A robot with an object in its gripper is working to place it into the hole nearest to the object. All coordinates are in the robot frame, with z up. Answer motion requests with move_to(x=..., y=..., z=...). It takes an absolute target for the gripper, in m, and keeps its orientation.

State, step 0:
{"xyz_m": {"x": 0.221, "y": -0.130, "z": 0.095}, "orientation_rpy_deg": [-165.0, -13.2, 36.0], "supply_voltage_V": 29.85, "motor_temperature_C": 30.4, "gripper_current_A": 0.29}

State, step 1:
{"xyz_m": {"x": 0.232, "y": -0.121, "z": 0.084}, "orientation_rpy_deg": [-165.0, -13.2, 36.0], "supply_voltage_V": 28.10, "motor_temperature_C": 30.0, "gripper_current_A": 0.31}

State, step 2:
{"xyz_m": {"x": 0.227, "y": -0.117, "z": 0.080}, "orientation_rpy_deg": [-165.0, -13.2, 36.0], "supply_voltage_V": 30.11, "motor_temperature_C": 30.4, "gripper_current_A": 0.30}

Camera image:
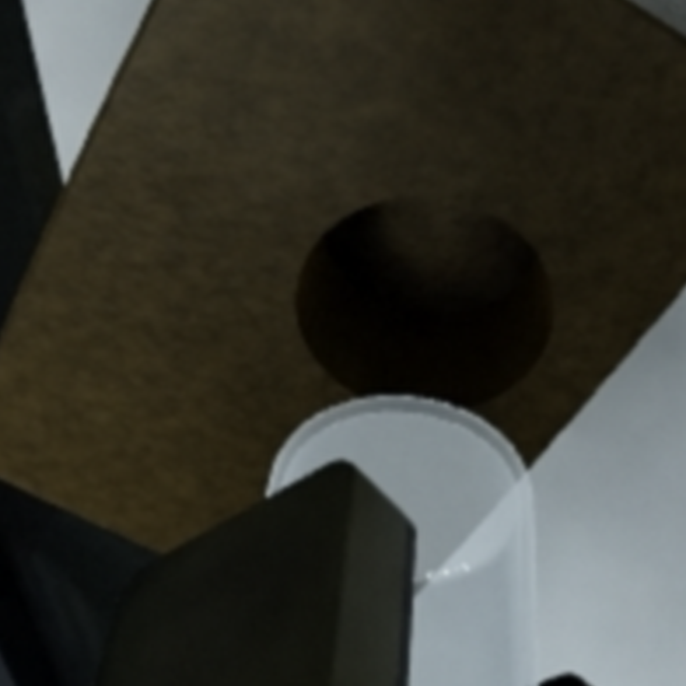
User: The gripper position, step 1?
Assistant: {"x": 0.232, "y": -0.121, "z": 0.084}

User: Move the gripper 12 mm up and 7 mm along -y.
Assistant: move_to(x=0.227, y=-0.124, z=0.092)
